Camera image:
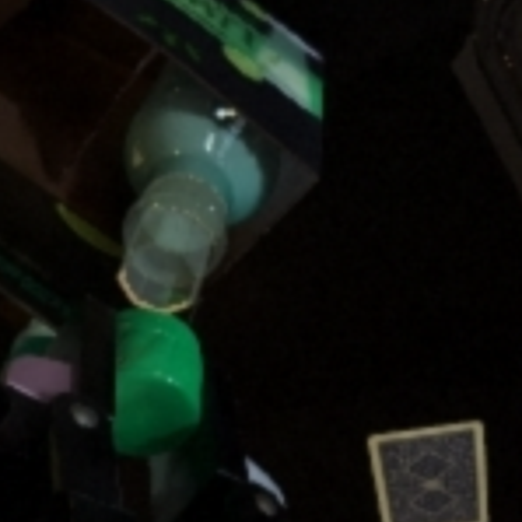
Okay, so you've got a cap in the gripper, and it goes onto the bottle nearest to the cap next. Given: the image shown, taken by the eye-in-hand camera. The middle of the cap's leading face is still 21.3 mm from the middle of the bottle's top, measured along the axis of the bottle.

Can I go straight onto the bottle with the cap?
Not yet. Tilt the cap's rear end 9° left, pivoting on its leading end. Move the cap 1.9 mm left and 5.1 mm closer to the camera. Then push it straight on.
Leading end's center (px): (143, 352)
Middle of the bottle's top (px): (159, 278)
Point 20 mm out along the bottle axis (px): (142, 329)
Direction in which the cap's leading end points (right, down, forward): [0.07, -0.57, 0.82]
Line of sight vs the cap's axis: 41°
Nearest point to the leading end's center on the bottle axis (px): (140, 332)
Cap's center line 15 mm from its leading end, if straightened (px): (128, 398)
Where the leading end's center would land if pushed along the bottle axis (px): (161, 298)
